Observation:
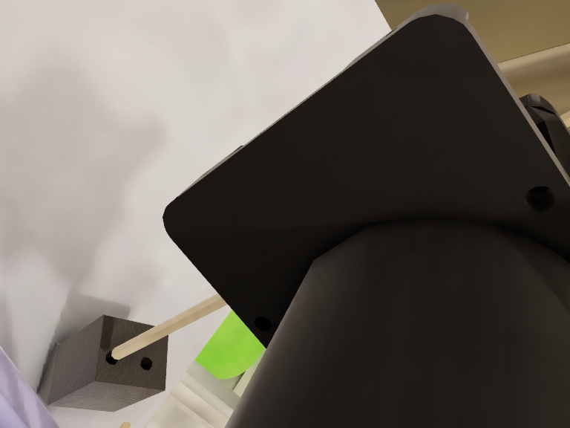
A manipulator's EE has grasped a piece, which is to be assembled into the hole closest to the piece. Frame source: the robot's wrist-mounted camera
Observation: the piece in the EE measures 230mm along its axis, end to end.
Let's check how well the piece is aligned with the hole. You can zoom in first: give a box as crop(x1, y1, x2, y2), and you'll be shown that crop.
crop(60, 310, 160, 410)
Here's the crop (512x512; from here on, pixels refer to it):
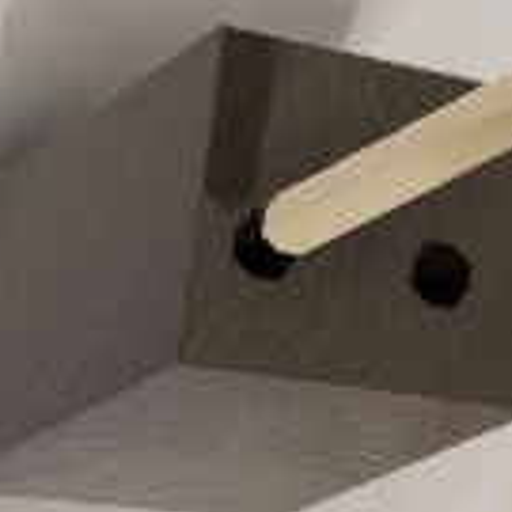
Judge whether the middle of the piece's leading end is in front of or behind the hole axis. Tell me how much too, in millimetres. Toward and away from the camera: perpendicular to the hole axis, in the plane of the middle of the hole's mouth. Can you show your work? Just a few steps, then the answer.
Leading end at [284, 227], hole at [266, 245]
Gap along the axis ≈ 13.1 mm
Pushed straight in, it lands at [222, 261]
Its miss has a component of 47.1 px toward the viewer
Scale that way ≈ 9.11 px/mm
Offset = 47.1 / 9.11 = 5.2 mm
Answer: in front, 5.2 mm
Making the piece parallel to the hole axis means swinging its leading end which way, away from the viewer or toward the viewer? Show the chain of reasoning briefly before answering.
If it were straight, the piece would be seen about 31° from end-on
It's seen about 35° from end-on
Its rear end leans 35 - 31 = 4° away from the viewer, so its leading end points toward the viewer
Answer: away
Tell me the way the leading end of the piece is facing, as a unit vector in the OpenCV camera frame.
[-0.73, 0.44, 0.52]
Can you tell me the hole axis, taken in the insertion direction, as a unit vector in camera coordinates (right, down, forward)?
[-0.69, 0.44, 0.58]
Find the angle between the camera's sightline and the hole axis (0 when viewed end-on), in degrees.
30°
